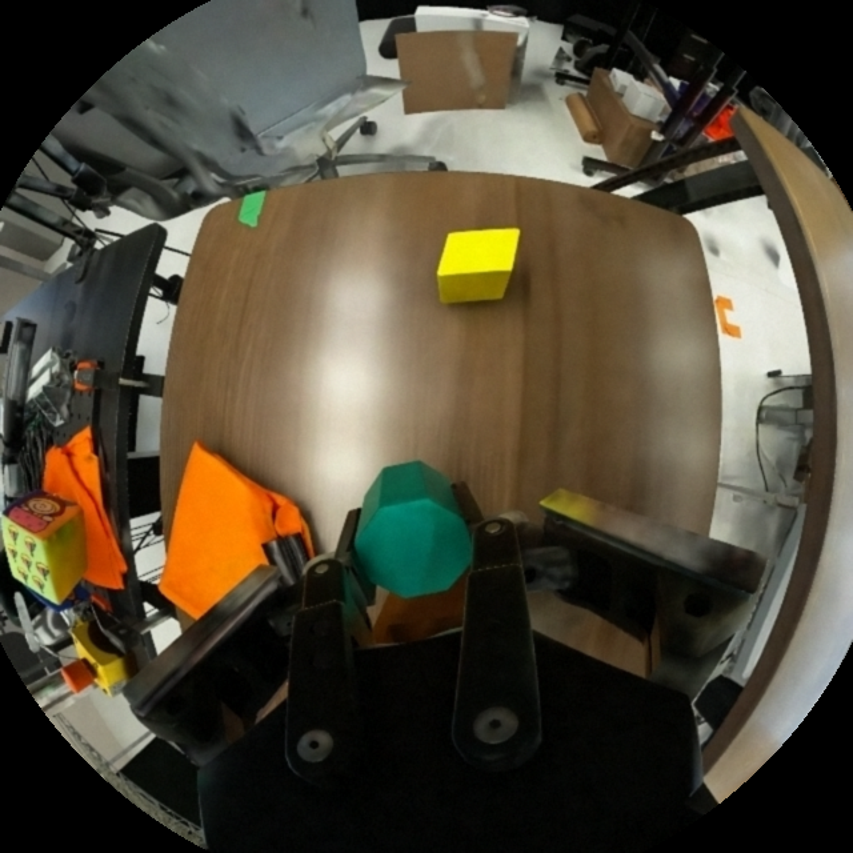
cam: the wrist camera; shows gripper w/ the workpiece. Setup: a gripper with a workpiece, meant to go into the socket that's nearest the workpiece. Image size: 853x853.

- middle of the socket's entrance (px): (423, 645)
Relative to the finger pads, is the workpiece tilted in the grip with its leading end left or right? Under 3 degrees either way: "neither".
left
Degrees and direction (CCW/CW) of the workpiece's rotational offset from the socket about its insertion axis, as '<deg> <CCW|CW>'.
8 CCW
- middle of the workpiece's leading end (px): (422, 563)
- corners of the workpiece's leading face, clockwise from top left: (399, 542), (438, 534), (452, 589), (400, 599)
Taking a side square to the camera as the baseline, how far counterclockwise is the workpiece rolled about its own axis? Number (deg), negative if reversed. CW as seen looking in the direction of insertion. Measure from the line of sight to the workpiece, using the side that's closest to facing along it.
-4
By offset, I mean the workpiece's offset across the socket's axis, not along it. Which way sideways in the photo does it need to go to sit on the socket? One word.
left
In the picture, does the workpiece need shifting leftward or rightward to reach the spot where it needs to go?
It needs shifting leftward.
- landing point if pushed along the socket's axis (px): (444, 639)
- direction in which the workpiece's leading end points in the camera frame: [0.19, 0.96, 0.22]
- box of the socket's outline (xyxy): [366, 612, 471, 680]
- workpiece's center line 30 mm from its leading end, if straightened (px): (403, 493)
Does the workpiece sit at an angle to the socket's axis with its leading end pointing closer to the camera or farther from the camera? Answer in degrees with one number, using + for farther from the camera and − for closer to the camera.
15
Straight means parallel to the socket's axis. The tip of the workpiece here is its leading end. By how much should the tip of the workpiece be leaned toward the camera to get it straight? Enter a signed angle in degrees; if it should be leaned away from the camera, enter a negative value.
15°
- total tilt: 15 degrees
